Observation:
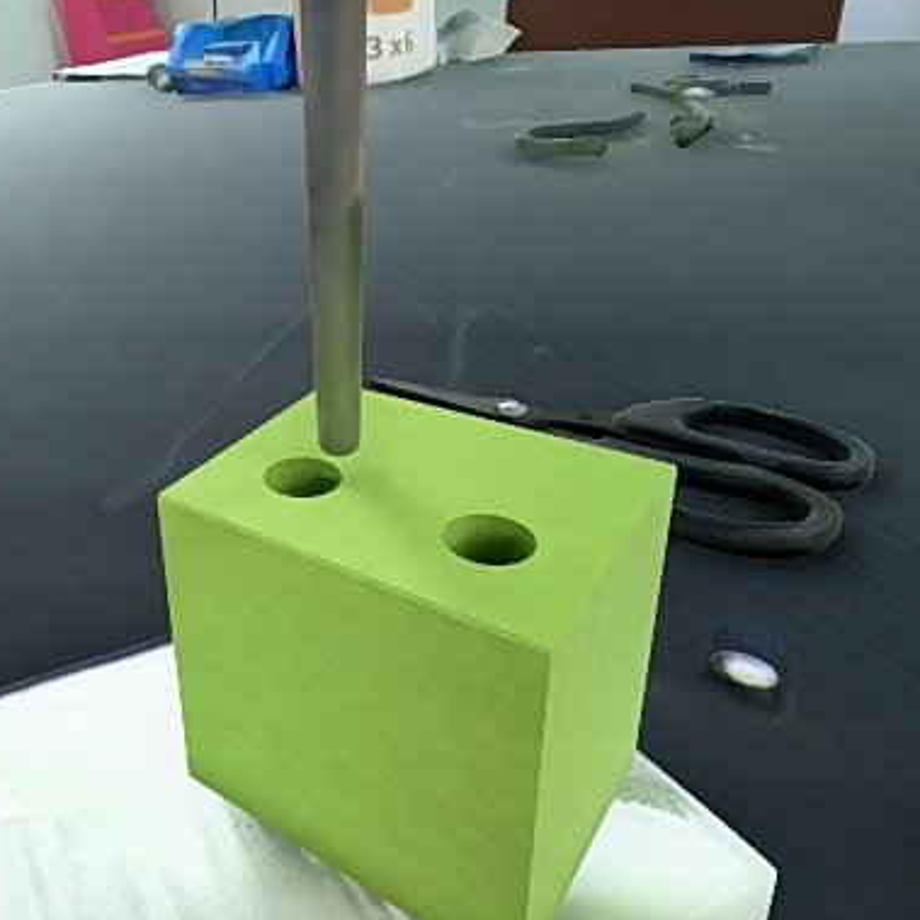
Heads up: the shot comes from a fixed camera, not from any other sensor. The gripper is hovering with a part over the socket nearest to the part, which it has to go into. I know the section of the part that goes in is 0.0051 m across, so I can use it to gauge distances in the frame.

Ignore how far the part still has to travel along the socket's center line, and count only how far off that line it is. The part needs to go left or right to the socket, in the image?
Left

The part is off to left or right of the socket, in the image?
Right

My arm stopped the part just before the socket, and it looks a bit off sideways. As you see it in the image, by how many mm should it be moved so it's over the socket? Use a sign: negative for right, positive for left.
+4 mm

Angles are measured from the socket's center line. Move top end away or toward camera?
away

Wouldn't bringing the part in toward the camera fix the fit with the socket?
Yes
